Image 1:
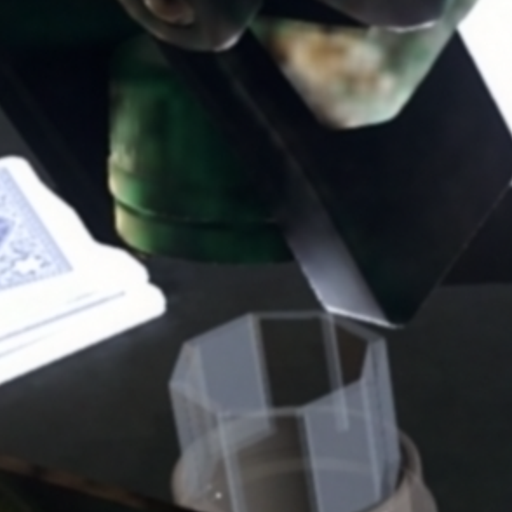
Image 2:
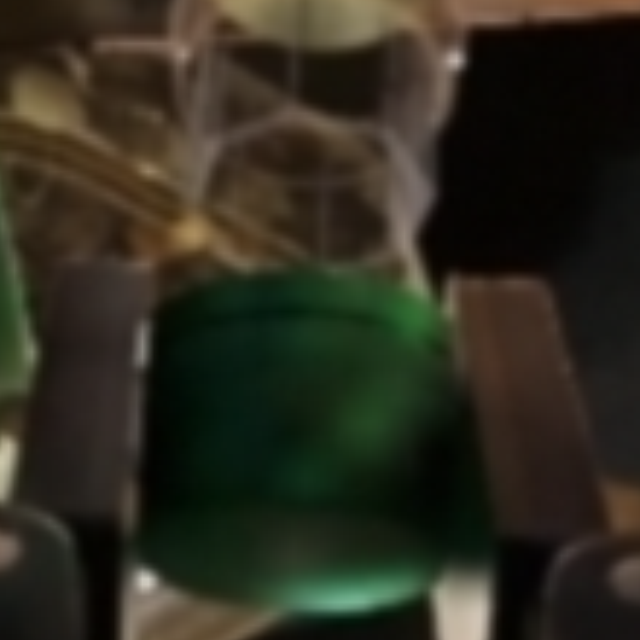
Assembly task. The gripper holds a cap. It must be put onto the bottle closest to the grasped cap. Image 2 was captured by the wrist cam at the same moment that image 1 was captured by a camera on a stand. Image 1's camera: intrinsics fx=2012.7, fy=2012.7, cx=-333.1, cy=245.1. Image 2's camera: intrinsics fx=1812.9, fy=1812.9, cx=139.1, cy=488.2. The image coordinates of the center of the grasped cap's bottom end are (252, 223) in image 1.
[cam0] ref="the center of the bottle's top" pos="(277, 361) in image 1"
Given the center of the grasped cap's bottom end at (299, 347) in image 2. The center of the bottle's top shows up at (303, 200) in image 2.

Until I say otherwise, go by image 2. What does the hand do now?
Tilt the cap's rear end 12 degrees toward the camera, pivoting on its leading end. Then guide it straight on.
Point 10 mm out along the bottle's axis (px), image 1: (263, 272)
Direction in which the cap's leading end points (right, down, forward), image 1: [0.11, 0.95, 0.29]
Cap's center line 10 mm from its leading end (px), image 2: (295, 467)
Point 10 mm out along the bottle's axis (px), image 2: (298, 294)
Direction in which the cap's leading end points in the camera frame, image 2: [0.06, -0.92, 0.38]
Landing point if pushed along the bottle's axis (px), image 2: (307, 200)
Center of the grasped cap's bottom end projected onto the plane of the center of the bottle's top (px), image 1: (274, 361)
